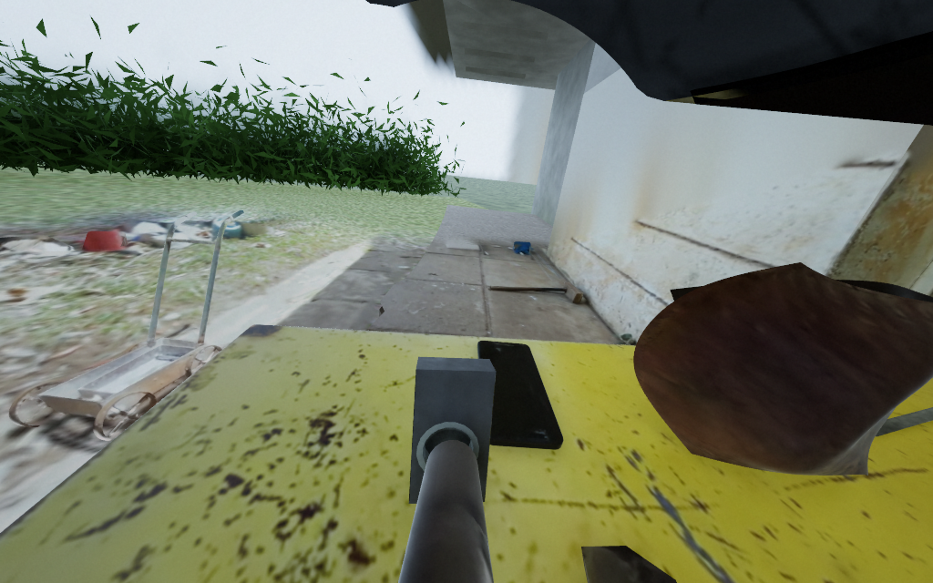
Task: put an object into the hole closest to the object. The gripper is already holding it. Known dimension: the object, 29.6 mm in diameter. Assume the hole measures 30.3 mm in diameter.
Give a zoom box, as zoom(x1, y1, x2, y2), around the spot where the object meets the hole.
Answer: zoom(360, 333, 610, 583)
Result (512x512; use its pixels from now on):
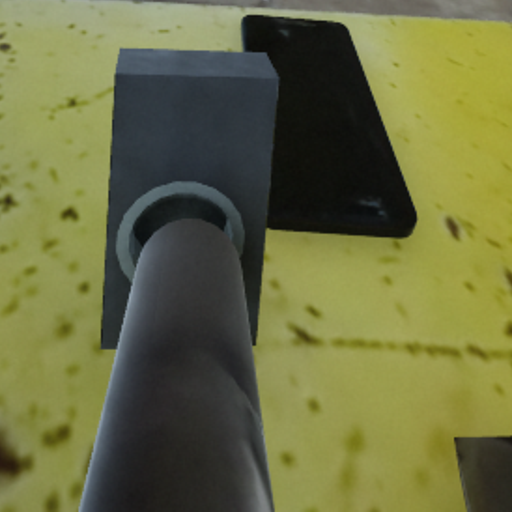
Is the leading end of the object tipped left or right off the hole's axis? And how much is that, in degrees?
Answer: right, 3°
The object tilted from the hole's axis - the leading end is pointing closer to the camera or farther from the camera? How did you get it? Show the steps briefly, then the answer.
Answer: If it were straight, the object would be seen about 39° from end-on
It's seen about 25° from end-on
Its back end leans 39 - 25 = 14° closer to the camera, so its leading end points farther from the camera
=> farther
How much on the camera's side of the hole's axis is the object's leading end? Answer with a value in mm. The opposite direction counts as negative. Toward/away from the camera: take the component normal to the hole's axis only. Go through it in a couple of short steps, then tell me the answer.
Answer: Leading end at (188, 274), hole at (181, 241)
Gap along the axis ≈ 6.4 mm
Pushed straight in, it lands at (187, 257)
Its miss has a component of 16.8 px farther from the camera
Scale that way ≈ 3.14 px/mm
Offset = 16.8 / 3.14 = 5.4 mm
=> -5.4
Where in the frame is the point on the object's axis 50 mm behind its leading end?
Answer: (182, 401)
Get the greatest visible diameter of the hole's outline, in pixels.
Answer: 105 px
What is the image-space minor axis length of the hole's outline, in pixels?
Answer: 94 px
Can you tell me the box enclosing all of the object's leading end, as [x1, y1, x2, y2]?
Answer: [136, 218, 241, 330]
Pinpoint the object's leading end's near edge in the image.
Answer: (186, 218)
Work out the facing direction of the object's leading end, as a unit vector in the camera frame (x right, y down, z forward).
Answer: [-0.03, 0.13, 0.99]
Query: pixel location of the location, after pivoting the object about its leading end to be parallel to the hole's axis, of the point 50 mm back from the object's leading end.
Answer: (201, 461)
